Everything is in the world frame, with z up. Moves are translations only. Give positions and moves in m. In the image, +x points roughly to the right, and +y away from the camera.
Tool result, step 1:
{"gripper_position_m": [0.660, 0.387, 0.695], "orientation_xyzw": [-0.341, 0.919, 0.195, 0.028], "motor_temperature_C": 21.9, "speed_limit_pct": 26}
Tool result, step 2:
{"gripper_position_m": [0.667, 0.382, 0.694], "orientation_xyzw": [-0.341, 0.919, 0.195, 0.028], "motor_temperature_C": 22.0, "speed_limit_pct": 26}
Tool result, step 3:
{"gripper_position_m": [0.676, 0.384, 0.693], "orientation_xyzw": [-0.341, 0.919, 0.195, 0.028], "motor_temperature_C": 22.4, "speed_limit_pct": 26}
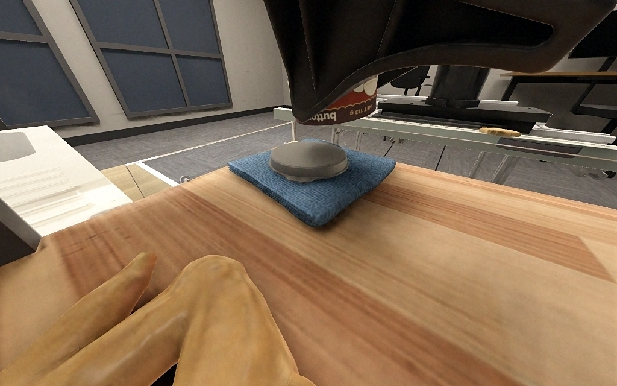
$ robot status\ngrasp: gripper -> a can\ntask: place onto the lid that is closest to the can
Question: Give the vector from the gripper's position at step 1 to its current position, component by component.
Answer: [0.016, -0.003, -0.002]
